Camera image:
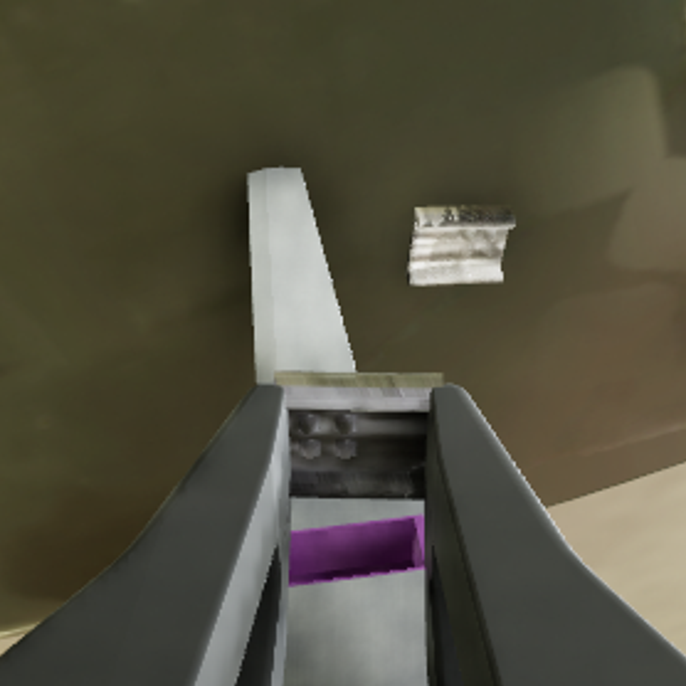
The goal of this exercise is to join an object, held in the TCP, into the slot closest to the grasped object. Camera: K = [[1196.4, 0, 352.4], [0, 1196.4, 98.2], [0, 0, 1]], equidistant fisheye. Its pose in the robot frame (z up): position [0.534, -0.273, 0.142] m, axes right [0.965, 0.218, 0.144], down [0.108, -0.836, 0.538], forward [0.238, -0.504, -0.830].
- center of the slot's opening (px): (335, 552)
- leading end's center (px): (358, 489)
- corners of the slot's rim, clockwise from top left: (248, 538), (414, 518), (425, 566), (253, 587)
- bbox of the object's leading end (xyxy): [277, 472, 438, 505]
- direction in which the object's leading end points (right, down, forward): [0.01, 0.89, 0.45]
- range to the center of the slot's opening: 12.7 cm
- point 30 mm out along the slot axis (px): (324, 353)
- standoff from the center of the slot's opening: 11.9 mm
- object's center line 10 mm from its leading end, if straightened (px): (356, 421)
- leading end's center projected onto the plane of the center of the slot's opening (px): (360, 559)
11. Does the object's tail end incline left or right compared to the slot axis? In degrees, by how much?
right, 1°
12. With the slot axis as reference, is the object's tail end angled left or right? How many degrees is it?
right, 1°
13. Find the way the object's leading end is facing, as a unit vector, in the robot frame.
[0.21, -0.97, 0.11]
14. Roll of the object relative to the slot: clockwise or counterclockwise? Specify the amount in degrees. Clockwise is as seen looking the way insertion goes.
clockwise, 10°
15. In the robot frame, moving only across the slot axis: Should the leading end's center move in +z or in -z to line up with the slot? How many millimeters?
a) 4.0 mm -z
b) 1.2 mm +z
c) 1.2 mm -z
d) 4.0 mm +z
c
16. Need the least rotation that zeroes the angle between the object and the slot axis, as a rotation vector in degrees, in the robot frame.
[6, 1, 2]
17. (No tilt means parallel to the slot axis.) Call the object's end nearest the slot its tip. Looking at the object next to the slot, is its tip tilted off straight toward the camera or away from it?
Its tip is tilted off toward the camera.
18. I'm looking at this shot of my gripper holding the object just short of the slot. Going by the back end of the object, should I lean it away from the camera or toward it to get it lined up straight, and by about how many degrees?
Toward the camera, 6°
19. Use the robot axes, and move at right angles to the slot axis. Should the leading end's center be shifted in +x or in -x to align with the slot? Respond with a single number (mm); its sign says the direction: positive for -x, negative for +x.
2.4
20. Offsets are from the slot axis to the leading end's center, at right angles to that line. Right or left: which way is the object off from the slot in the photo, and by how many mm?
Right, 2.5 mm
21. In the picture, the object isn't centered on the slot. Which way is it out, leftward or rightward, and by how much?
Rightward, 2.5 mm
